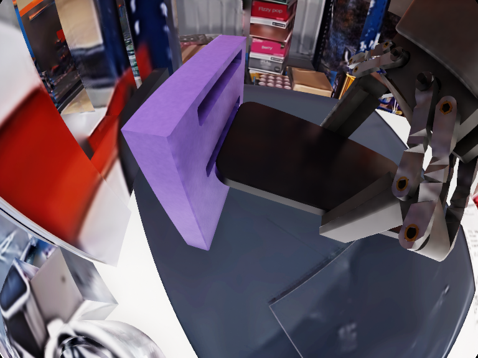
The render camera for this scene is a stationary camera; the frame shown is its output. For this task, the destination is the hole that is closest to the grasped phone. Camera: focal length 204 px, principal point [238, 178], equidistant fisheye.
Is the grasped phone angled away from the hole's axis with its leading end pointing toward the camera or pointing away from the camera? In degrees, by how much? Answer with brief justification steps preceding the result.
If it were straight, the grasped phone would be seen about 78° from end-on
It's seen about 84° from end-on
Its rear end leans 84 - 78 = 6° away from the camera, so its leading end points toward the camera
So: 6° toward
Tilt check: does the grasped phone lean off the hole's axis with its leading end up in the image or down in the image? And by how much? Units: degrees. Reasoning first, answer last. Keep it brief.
Leading end at [228, 131]
50 mm back along its center line: [297, 155]
If it were straight, that would be at [301, 147]
The difference has a component of 9.0 px down in the image
At about 1.47 px/mm, that's 9.0 / 1.47 = 6.1 mm
Its rear end leans asin(6.1 / 50) = 7° that way, so its leading end points up in the image
So: 7° up
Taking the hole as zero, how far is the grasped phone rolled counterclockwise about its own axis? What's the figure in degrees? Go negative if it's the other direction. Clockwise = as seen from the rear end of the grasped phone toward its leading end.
0
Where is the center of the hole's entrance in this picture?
[225, 129]
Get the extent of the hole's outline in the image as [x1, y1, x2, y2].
[205, 94, 239, 179]
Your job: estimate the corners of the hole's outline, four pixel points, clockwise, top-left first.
[239, 94], [239, 105], [207, 179], [205, 168]
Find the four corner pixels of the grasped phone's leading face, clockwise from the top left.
[241, 101], [239, 110], [212, 172], [213, 162]
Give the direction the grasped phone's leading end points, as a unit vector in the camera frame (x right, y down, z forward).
[-0.95, -0.31, -0.02]
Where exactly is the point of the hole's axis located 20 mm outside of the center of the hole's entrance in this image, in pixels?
[254, 135]
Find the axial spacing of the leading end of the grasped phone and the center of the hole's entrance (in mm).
2.7
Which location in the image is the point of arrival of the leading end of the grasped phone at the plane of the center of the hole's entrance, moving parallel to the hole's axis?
[224, 131]
